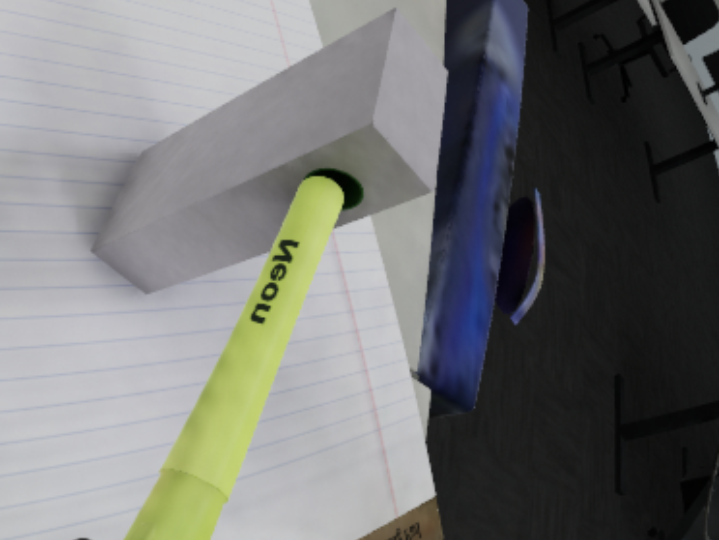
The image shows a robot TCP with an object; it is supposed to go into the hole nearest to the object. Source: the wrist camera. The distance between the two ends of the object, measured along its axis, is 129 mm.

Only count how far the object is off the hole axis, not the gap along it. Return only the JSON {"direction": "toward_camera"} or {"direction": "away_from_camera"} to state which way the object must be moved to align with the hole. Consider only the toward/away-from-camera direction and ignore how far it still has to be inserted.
{"direction": "away_from_camera"}

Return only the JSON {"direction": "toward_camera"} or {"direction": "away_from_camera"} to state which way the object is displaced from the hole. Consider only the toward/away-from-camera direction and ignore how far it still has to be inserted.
{"direction": "toward_camera"}

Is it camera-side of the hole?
Yes.

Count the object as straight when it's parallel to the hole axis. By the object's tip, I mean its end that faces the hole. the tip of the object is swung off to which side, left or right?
right

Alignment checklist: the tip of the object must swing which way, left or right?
left

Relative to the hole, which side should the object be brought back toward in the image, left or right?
Right

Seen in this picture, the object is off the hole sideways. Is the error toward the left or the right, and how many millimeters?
Toward the left, 2 mm

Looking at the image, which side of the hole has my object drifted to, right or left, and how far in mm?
Left, 2 mm
